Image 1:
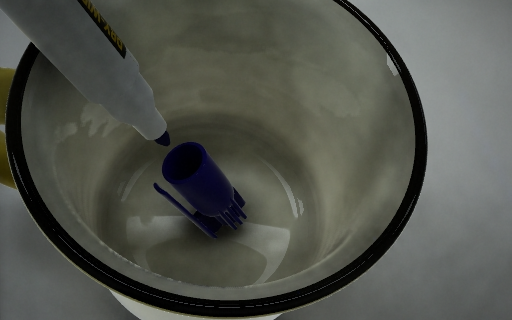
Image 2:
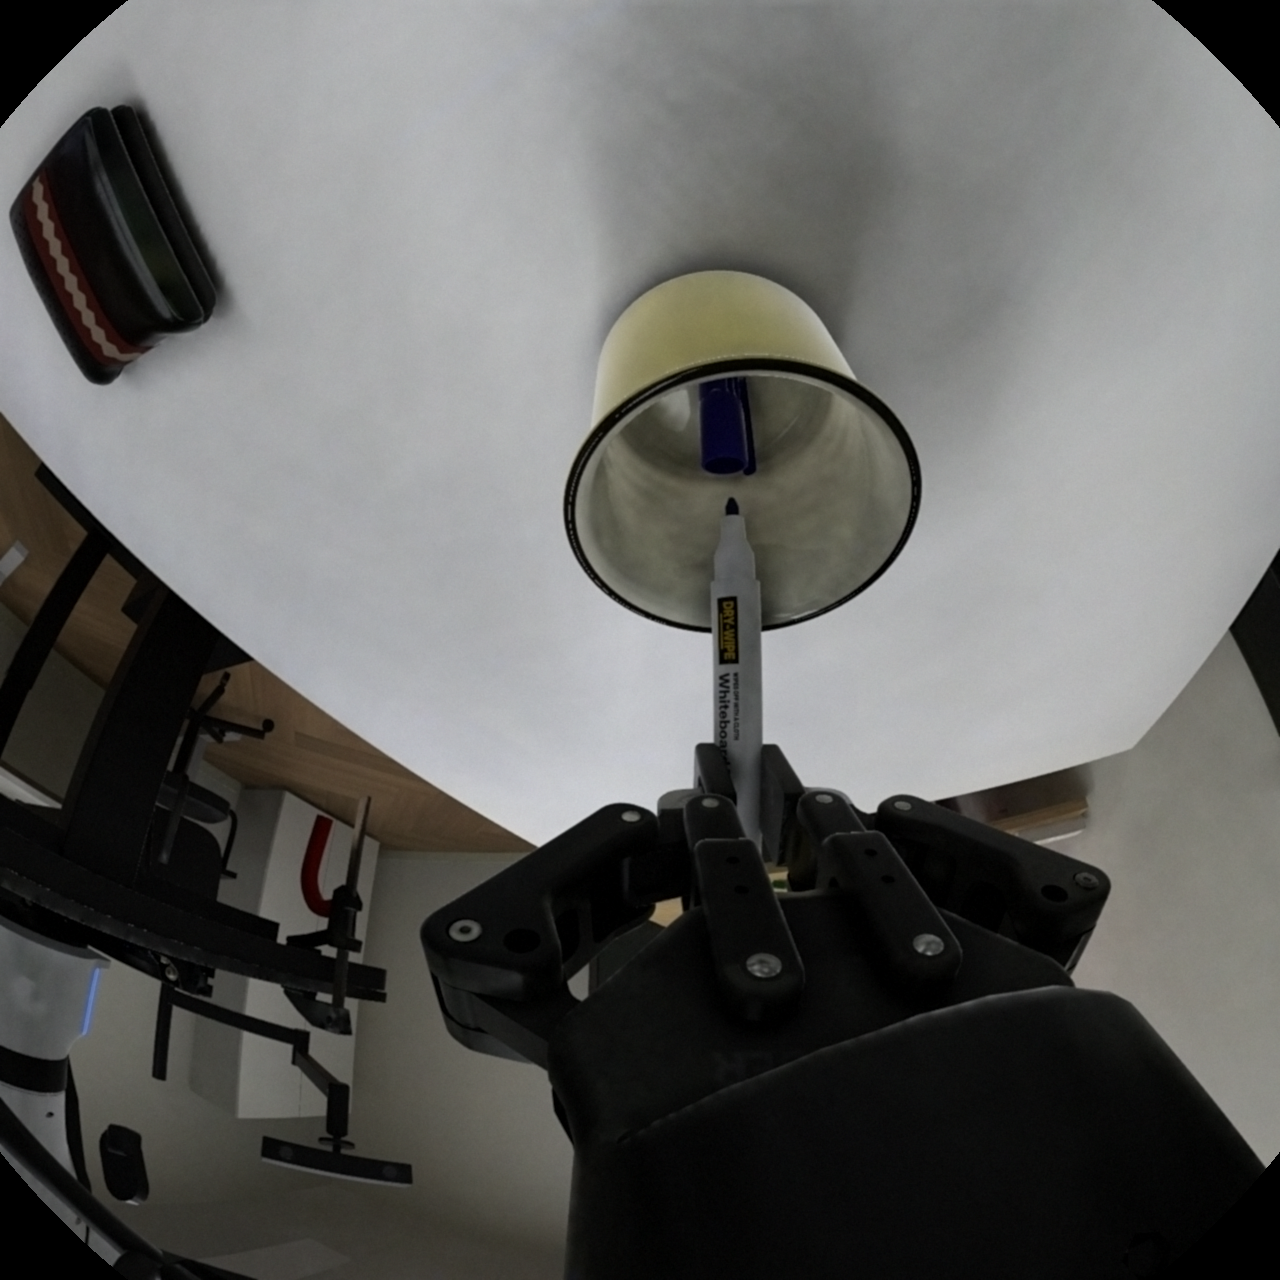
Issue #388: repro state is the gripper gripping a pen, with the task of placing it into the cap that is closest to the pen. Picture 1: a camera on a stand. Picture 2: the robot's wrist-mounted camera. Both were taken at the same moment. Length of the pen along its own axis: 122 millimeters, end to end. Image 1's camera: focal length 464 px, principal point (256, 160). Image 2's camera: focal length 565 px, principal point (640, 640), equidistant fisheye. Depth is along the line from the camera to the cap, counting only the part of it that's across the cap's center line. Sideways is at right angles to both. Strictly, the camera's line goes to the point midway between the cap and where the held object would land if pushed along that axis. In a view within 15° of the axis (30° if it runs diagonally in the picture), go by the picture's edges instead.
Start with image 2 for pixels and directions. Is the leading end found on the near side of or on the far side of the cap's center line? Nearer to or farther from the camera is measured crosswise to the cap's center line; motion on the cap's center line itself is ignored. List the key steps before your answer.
Image 2: leading end at (731, 497), cap at (724, 465)
Image 1: leading end at (168, 144), cap at (183, 162)
Let g be the gap along the axis, d the offset away from image 2's camera, and s the offset to the right in image 2
s ≈ 1.6 mm
In image 2 it looks 10.3 mm out along the axis: 0.91 g + 0.41 d = 10.3
In image 1 it looks 0.1 mm across the axis (right is positive): -0.71 d - 0.71 s = 0.1
Solving: g = 12.1 mm, d = -1.7 mm
Final answer: near side
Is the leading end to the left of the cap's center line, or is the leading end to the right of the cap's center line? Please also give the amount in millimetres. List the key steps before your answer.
Leading end at (731, 497), cap at (724, 465)
Gap along the axis ≈ 12.1 mm
Pushed straight in, it lands at (729, 463)
Its miss has a component of 4.9 px right
Scale that way ≈ 3.03 px/mm
Offset = 4.9 / 3.03 = 1.6 mm
Final answer: 1.6 mm right
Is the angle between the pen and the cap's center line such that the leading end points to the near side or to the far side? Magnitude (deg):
1° to the far side
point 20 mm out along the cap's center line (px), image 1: (150, 124)
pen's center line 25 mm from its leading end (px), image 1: (119, 88)
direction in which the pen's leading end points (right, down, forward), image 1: [0.33, 0.53, 0.78]
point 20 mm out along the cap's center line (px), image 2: (727, 522)
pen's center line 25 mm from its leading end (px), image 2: (734, 572)
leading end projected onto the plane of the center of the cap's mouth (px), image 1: (187, 165)
